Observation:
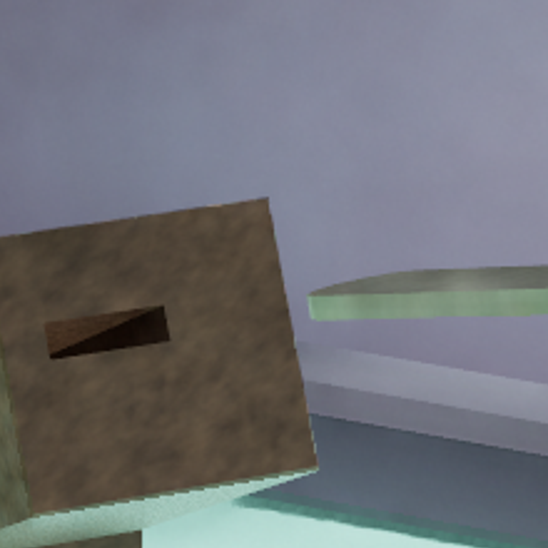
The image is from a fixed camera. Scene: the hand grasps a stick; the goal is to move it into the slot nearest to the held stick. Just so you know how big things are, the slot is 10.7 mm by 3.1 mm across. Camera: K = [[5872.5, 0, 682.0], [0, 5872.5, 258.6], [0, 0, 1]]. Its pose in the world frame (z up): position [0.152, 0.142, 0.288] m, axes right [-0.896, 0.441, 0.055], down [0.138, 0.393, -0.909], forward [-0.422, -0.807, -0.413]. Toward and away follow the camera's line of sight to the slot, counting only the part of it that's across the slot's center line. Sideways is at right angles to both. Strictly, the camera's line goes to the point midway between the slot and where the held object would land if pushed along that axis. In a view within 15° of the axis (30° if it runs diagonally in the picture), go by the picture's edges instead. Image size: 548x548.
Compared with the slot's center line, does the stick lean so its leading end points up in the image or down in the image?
Up
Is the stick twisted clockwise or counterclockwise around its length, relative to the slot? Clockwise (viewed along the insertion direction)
Counterclockwise
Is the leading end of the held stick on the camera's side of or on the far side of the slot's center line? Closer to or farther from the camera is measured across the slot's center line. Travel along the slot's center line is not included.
Far side
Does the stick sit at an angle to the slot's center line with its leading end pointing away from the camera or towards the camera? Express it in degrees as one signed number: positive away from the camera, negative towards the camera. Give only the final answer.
-6
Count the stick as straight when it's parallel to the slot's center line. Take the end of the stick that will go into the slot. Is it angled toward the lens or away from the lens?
Toward the lens
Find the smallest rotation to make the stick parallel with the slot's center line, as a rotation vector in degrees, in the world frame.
[8, 4, -7]
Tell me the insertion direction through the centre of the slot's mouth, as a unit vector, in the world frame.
[0.00, -0.85, -0.53]
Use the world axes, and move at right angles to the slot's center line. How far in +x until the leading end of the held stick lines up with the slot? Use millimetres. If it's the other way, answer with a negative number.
12.5
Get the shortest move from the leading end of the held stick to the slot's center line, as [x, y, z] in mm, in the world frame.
[12.5, -1.0, 1.6]
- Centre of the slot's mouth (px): (107, 332)
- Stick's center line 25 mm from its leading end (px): (495, 291)
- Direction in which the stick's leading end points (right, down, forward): [-0.54, 0.02, 0.84]
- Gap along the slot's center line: 21.4 mm
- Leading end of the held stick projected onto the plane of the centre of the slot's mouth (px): (249, 332)
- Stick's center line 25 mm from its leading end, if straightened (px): (450, 250)
